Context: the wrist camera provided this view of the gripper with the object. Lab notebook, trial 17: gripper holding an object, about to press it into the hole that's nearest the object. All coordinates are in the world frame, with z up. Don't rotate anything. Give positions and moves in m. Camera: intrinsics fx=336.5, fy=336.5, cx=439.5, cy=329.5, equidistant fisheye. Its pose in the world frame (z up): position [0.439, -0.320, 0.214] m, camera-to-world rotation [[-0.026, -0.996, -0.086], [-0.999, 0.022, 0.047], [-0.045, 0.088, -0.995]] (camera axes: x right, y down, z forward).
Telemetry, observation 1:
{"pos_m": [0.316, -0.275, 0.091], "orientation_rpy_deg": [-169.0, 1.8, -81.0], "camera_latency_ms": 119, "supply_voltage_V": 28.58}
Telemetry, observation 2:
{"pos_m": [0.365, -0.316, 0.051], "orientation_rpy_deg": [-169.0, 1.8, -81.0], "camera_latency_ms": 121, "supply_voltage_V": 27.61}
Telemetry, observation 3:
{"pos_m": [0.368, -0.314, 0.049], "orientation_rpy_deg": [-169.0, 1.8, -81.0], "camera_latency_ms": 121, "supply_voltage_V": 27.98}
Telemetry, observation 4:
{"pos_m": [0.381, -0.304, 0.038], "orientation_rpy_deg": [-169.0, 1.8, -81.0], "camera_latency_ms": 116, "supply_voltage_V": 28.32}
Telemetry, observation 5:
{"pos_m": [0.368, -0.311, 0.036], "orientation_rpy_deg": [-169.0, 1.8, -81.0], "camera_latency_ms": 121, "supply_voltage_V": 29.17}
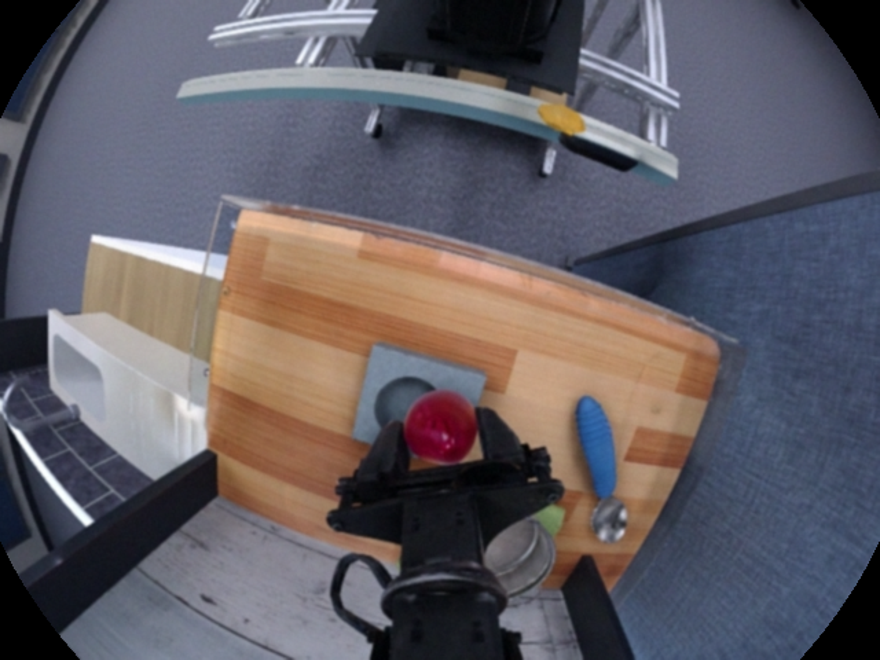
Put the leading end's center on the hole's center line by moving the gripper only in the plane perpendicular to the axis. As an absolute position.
[0.374, -0.291, 0.036]
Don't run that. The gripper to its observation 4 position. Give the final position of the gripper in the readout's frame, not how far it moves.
[0.381, -0.304, 0.038]
